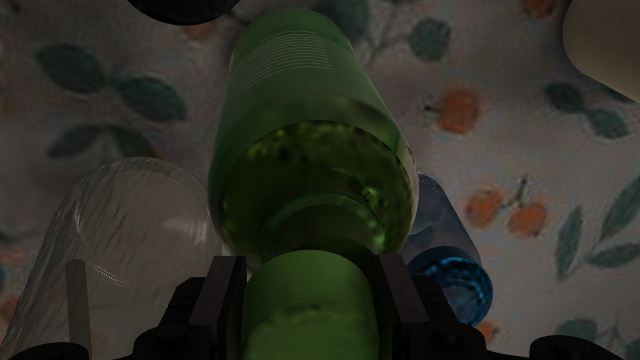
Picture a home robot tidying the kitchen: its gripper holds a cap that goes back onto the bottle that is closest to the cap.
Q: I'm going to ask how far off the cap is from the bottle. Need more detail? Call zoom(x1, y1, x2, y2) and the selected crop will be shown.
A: zoom(190, 100, 450, 360)
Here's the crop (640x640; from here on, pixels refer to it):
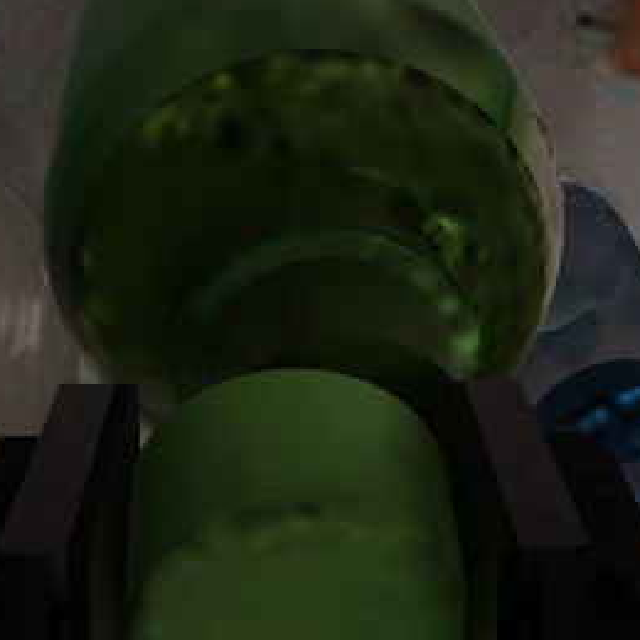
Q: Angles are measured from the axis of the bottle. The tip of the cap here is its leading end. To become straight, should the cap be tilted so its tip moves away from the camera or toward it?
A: It should be tilted so its tip moves away from the camera.
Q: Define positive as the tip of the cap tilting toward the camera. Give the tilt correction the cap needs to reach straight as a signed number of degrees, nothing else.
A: -7
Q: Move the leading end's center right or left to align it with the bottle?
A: right
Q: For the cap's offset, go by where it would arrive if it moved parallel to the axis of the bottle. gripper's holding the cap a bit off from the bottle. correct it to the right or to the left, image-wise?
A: to the right
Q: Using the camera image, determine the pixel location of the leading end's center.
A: (289, 497)
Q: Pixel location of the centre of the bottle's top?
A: (342, 458)
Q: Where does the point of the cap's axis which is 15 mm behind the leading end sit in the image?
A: (297, 614)
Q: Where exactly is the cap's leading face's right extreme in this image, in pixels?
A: (448, 478)
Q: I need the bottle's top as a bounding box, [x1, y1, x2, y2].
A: [204, 336, 479, 572]
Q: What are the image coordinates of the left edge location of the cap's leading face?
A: (130, 516)
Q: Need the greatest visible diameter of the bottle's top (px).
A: 275 px
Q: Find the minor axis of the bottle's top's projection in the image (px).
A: 233 px
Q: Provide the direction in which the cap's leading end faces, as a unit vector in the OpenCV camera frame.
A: [-0.06, -0.50, 0.86]
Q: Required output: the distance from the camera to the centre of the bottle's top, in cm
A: 16.4 cm
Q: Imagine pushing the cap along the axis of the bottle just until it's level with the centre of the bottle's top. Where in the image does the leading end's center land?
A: (285, 463)
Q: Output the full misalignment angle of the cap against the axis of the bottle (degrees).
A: 7 degrees
